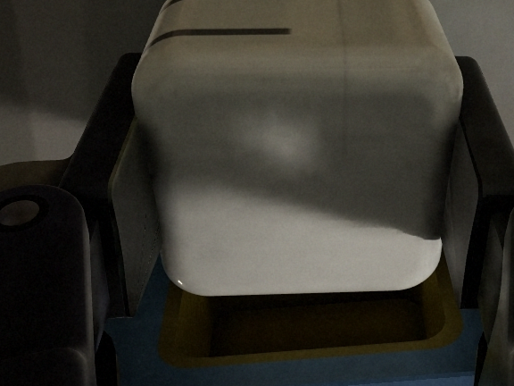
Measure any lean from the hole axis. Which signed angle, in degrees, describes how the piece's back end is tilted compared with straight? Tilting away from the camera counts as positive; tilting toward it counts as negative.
+3°
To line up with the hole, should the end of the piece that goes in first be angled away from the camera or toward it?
away
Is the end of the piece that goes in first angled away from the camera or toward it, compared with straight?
toward
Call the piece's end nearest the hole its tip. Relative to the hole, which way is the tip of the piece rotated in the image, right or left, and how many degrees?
Left, 4 degrees
